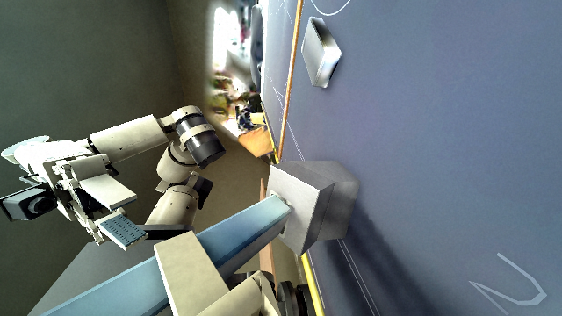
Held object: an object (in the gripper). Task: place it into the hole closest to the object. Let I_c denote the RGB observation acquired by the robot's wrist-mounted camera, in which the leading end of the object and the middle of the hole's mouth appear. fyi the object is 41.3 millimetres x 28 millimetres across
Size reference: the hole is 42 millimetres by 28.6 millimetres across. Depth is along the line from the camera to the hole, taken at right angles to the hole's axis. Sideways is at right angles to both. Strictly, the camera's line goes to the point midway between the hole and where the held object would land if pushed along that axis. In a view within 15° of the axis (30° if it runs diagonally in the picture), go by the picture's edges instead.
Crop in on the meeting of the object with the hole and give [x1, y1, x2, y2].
[70, 36, 350, 316]
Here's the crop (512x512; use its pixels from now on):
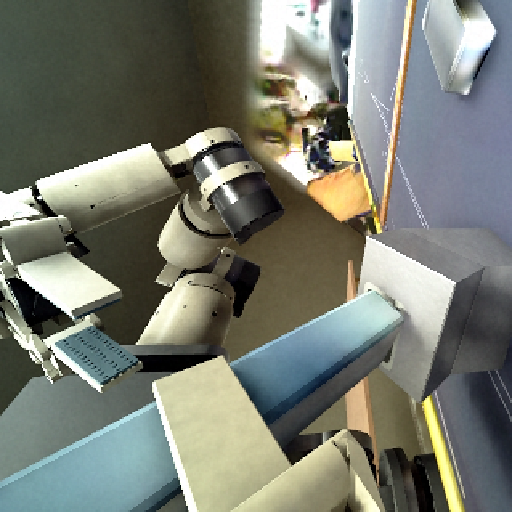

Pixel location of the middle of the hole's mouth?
[378, 325]

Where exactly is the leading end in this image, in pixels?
[379, 325]

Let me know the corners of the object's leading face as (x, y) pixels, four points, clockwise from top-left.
[374, 287], [407, 317], [383, 361], [354, 331]

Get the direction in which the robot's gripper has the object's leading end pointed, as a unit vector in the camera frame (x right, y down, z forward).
[0.59, -0.15, 0.79]

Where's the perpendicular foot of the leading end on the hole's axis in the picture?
[373, 328]

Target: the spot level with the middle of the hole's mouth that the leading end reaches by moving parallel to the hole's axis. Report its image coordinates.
[383, 322]

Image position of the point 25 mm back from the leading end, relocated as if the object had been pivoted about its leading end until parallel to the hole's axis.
[348, 342]

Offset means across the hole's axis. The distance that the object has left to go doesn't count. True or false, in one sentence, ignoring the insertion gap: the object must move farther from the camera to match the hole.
True, it must move farther from the camera.

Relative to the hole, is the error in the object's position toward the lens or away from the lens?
Toward the lens

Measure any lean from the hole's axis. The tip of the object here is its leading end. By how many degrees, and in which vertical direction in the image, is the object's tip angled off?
3° up

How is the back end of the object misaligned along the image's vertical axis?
Tilted down

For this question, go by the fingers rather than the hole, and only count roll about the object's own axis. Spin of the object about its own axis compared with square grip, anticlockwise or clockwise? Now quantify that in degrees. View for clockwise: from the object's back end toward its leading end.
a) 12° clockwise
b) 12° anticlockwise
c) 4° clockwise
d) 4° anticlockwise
a

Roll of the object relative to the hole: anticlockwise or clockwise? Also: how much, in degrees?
13° clockwise

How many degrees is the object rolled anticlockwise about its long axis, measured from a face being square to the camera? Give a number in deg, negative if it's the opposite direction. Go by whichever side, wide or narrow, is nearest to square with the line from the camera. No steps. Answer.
21

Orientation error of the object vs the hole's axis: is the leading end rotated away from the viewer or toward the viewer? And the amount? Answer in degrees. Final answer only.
4° away

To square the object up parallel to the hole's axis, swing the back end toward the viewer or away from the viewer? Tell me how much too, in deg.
4° away
